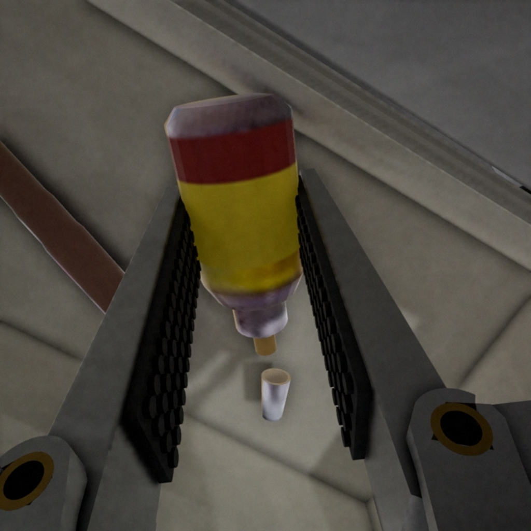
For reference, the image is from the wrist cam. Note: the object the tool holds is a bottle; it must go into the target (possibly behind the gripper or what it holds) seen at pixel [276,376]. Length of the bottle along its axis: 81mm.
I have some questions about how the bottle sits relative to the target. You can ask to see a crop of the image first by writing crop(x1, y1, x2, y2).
crop(180, 280, 350, 450)
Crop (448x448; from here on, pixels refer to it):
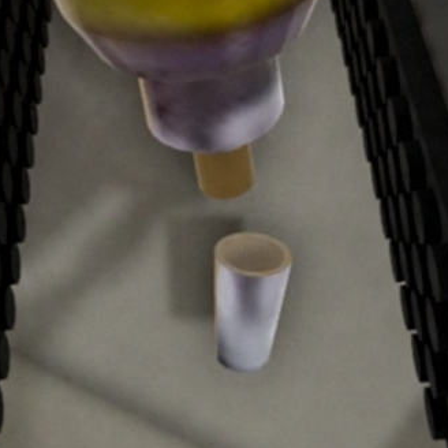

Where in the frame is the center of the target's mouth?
(253, 254)

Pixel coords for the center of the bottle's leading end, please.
(227, 180)

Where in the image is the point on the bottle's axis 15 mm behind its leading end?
(212, 87)

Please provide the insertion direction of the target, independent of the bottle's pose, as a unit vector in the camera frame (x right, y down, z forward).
[-0.09, 0.95, 0.28]

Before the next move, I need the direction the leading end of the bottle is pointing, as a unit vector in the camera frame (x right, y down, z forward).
[0.13, 0.88, 0.46]

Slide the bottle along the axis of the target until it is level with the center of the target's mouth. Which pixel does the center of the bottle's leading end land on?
(219, 259)

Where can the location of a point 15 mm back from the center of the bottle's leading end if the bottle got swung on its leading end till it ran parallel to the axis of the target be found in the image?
(237, 75)

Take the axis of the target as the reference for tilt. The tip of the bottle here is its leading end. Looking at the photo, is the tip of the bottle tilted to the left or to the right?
To the right.

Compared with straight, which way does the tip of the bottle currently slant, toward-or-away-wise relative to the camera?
Away from the camera

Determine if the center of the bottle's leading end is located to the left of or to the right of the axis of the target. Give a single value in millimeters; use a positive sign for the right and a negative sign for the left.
-4.6

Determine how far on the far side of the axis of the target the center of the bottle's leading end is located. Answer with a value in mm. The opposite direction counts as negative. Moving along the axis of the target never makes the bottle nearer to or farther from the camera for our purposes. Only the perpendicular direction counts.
-2.4

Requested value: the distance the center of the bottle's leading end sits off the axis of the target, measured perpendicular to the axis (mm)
5.1 mm
